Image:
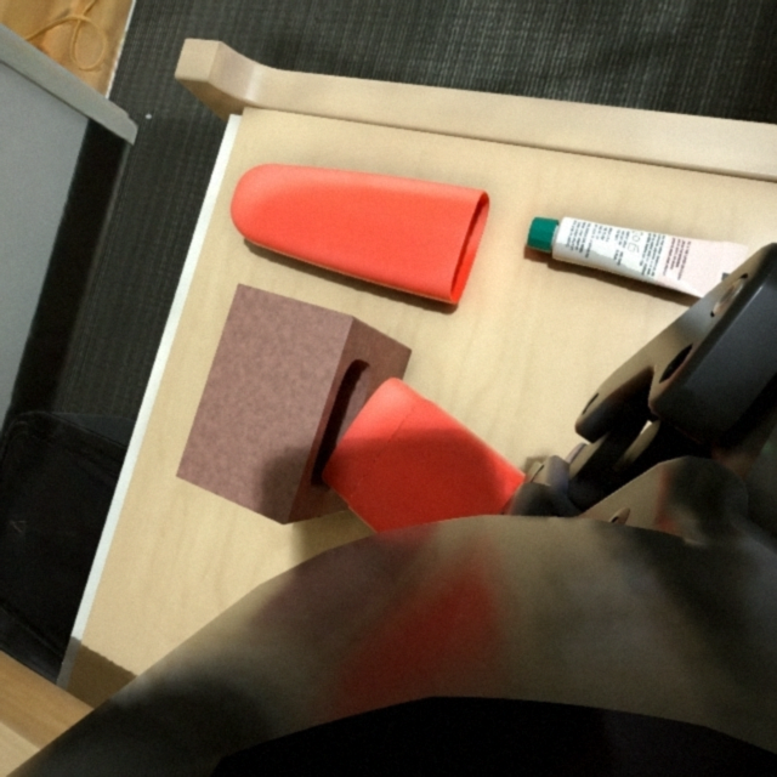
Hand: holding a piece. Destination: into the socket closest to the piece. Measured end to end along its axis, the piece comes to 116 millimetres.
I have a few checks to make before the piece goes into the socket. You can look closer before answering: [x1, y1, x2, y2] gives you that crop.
[250, 250, 570, 570]
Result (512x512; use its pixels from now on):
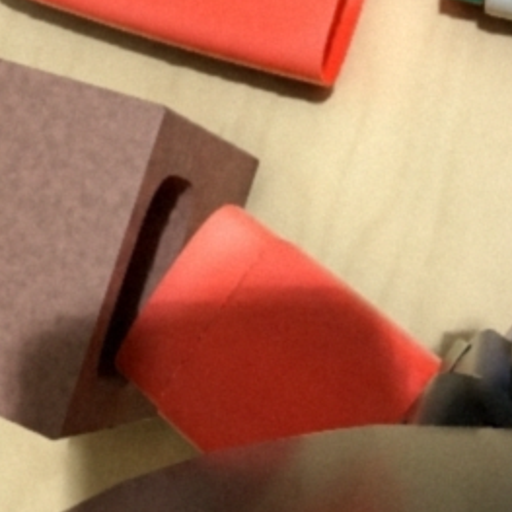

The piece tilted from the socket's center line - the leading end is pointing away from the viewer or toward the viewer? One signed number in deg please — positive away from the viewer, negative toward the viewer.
3

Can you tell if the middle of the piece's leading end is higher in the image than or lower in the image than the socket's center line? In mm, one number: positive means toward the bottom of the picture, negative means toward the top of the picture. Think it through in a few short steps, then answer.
Leading end at [179, 287], socket at [147, 283]
Gap along the axis ≈ 6.8 mm
Pushed straight in, it lands at [150, 276]
Its miss has a component of 7.4 px toward the top of the picture
Scale that way ≈ 4.91 px/mm
Offset = 7.4 / 4.91 = 1.5 mm
Answer: -1.5

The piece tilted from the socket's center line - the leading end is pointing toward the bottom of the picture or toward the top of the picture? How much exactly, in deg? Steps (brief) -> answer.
Leading end at [179, 287]
30 mm back along its center line: [290, 381]
If it were straight, that would be at [316, 337]
The difference has a component of 50.7 px toward the bottom of the picture
At about 5.3 px/mm, that's 50.7 / 5.3 = 9.6 mm
Its rear end leans asin(9.6 / 30) = 19° that way, so its leading end points toward the top of the picture
Answer: up, 19°
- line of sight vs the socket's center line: 66°
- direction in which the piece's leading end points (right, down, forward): [-0.72, -0.56, 0.41]
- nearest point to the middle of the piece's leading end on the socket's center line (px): [176, 294]
